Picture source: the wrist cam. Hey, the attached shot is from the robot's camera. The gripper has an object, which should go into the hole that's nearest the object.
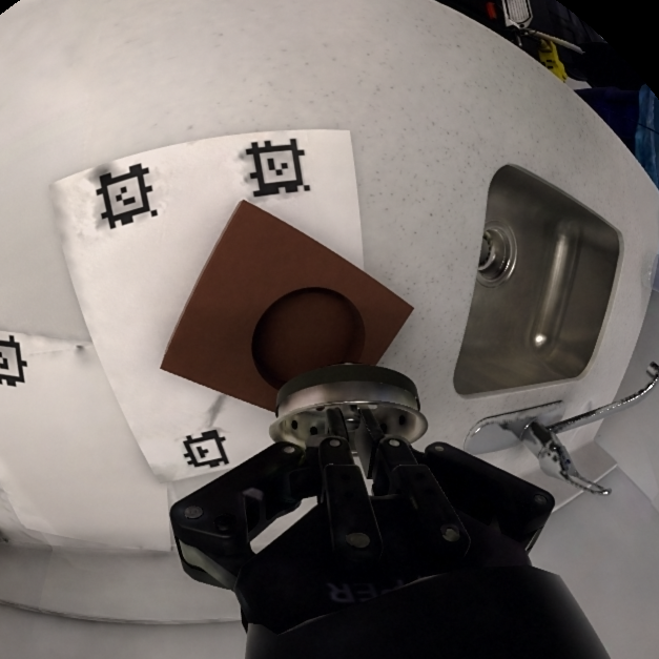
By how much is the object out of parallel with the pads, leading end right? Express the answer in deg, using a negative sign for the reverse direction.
0
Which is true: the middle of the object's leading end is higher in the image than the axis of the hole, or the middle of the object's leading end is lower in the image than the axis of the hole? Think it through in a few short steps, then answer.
Leading end at (346, 382), hole at (310, 345)
Gap along the axis ≈ 43.8 mm
Pushed straight in, it lands at (323, 349)
Its miss has a component of 5.8 px down in the image
Scale that way ≈ 1.38 px/mm
Offset = 5.8 / 1.38 = 4.2 mm
Final answer: Lower
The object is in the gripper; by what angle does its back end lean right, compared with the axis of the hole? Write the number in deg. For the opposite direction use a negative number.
-13
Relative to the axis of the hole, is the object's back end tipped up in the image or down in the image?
Down
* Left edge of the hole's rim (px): (251, 350)
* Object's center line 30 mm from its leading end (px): (348, 433)
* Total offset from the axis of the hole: 9.6 mm
